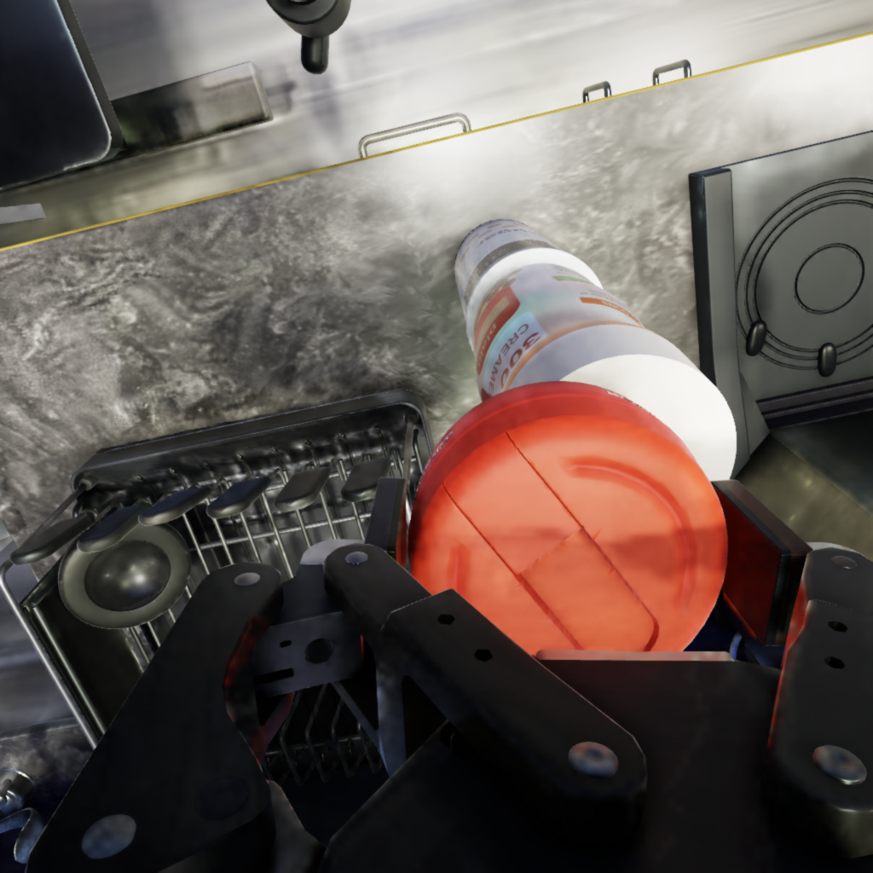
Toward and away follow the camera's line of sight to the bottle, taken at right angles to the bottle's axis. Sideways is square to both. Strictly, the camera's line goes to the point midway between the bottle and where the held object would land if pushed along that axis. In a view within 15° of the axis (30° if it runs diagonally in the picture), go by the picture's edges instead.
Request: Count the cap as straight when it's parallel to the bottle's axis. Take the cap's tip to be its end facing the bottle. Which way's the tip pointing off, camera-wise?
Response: Away from the camera.
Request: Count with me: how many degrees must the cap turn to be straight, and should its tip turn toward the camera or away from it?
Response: 5 degrees, toward the camera.
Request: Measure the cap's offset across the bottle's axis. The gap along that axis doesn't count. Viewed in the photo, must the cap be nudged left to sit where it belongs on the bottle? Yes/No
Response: No
